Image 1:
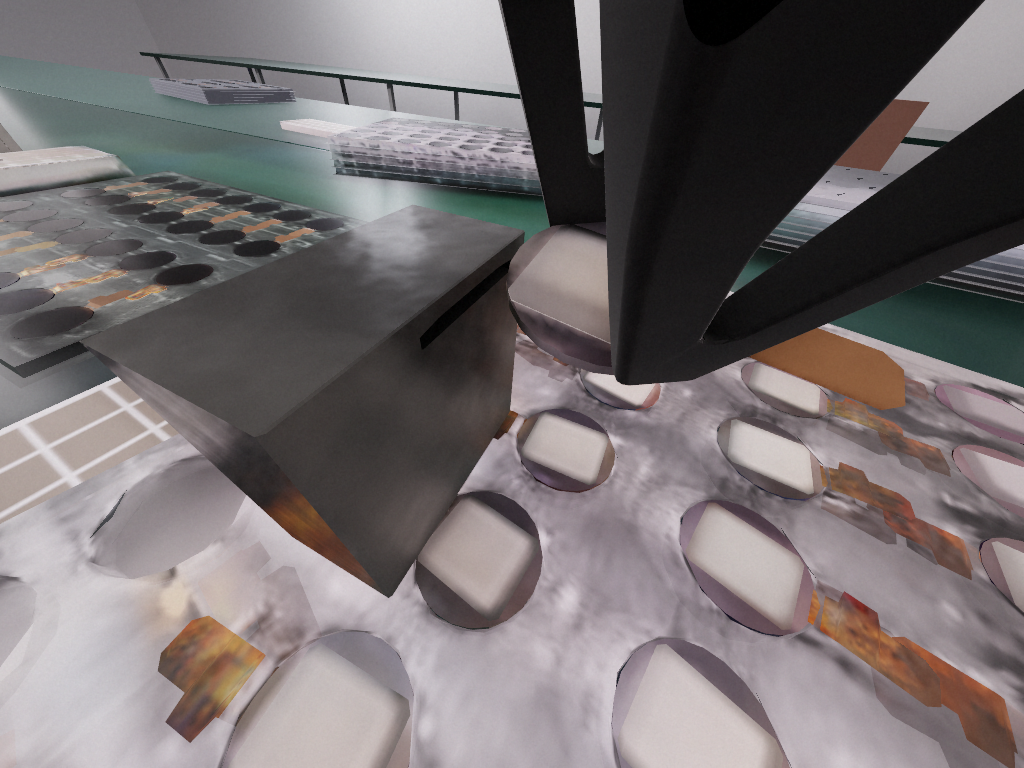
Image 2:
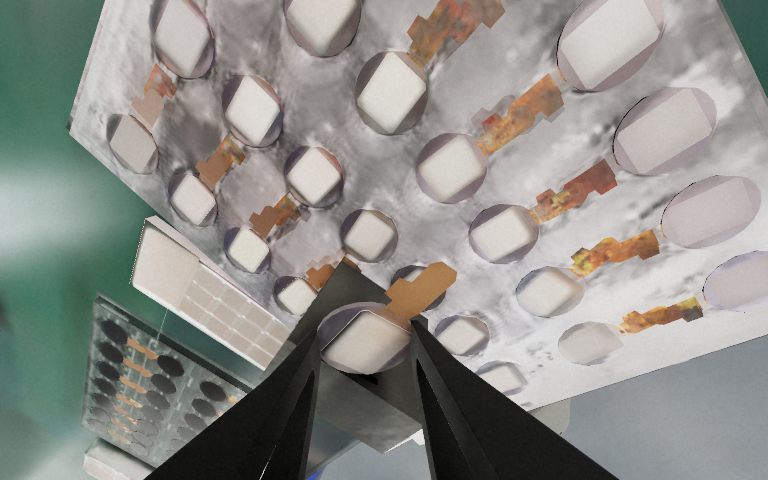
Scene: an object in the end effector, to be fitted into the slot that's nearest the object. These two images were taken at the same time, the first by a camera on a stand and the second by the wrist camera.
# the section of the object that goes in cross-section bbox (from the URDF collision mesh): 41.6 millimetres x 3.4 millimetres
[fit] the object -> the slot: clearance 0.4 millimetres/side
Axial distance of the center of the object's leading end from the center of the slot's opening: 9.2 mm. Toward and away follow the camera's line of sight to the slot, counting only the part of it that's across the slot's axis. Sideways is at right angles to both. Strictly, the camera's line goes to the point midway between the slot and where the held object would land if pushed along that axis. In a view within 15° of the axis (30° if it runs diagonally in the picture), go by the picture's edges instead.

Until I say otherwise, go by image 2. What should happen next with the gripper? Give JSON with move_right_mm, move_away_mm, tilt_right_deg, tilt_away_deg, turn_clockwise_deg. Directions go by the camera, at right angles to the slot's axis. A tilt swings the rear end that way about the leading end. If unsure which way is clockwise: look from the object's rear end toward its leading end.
{"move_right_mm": -0.3, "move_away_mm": 11.8, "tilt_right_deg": -1, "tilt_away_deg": -3, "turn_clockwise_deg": 14}
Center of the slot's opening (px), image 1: (473, 295)
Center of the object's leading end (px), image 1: (518, 253)
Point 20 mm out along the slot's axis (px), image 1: (551, 319)
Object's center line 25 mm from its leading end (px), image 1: (630, 290)
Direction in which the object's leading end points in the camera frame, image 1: [-0.88, -0.40, 0.26]
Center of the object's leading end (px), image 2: (339, 367)
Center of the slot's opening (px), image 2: (343, 361)
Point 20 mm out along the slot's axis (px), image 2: (364, 340)
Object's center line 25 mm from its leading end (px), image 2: (371, 336)
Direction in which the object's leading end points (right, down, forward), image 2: [-0.60, 0.71, 0.38]
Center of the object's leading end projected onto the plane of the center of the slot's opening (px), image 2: (329, 377)
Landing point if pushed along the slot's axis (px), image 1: (481, 243)
